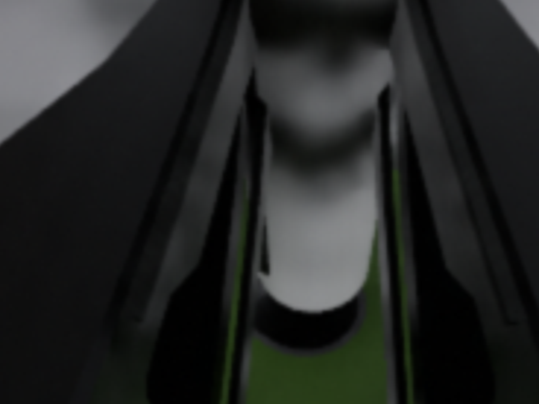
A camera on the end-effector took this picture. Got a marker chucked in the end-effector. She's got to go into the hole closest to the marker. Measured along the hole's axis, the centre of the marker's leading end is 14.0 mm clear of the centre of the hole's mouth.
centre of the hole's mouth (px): [303, 305]
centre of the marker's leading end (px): [313, 266]
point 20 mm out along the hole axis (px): [303, 248]
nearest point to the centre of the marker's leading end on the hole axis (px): [303, 267]
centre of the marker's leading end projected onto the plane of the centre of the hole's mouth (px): [312, 305]
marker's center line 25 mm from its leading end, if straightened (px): [314, 180]
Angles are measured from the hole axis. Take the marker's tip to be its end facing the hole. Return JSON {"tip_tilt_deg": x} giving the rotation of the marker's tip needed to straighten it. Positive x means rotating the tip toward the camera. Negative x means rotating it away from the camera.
{"tip_tilt_deg": 8}
